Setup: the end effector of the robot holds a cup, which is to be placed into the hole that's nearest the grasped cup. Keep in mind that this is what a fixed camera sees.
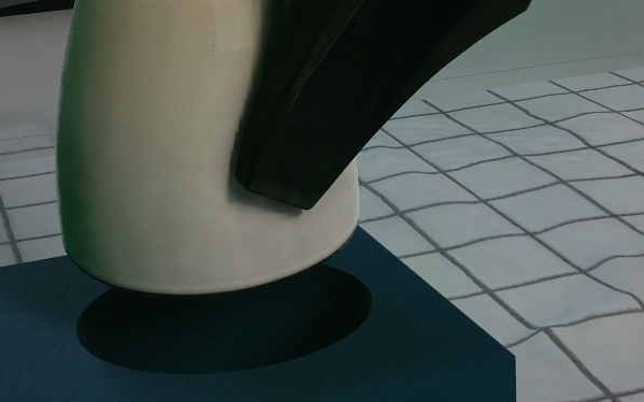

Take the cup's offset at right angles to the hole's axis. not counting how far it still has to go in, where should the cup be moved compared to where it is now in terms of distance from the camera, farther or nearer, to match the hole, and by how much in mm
nearer, 3 mm
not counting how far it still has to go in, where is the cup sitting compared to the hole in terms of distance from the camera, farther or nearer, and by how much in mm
farther, 3 mm
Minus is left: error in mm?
-1 mm
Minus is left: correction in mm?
1 mm
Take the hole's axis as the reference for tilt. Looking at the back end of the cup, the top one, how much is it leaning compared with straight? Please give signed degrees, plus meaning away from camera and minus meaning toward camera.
-11°
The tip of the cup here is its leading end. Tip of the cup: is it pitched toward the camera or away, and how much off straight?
Away, 11°
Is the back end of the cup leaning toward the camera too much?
Yes
